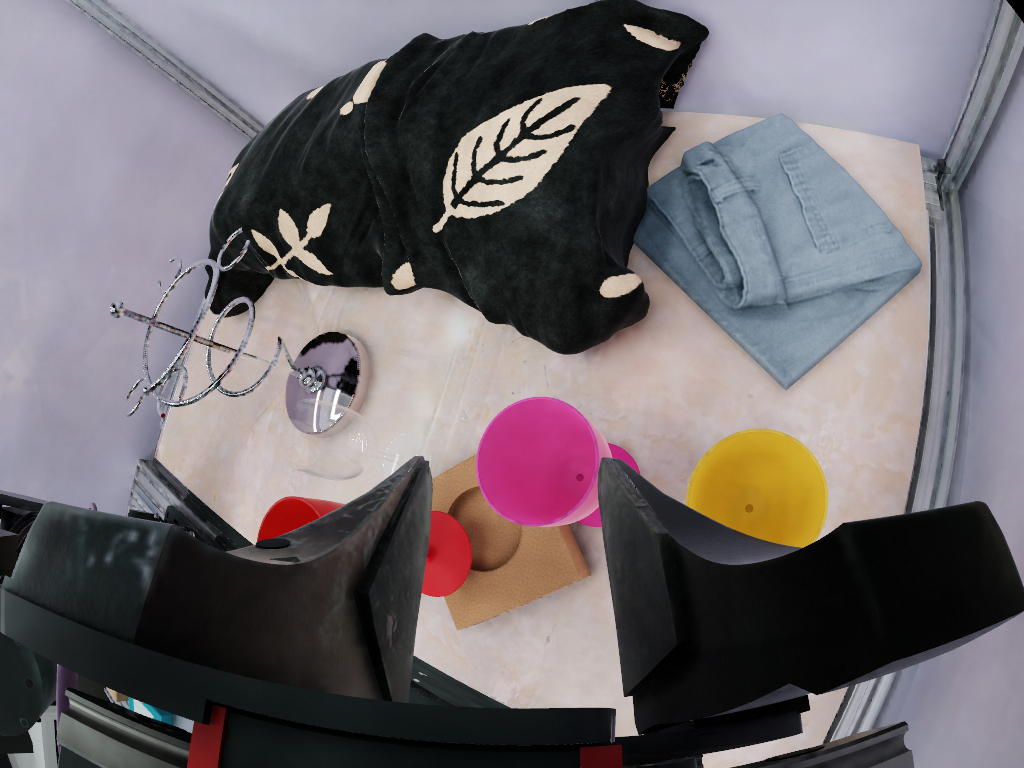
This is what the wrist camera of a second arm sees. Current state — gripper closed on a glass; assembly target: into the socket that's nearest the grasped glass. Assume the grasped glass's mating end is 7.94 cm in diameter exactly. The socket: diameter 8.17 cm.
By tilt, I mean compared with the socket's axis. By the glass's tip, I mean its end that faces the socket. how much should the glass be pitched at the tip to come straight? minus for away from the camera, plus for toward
-2.3°
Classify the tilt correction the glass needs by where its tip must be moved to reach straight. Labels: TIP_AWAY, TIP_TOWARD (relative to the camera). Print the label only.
TIP_AWAY
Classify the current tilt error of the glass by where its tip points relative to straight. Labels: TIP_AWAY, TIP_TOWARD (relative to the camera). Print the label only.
TIP_TOWARD
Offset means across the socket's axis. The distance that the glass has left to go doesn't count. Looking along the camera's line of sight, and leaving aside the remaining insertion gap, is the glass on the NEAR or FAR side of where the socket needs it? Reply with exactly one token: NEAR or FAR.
FAR
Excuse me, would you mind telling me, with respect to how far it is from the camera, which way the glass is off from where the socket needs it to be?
Too far from the camera
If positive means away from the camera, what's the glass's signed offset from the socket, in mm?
+31.6 mm
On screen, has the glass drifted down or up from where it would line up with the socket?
Down
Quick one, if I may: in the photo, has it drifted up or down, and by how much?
Down, 24.0 mm
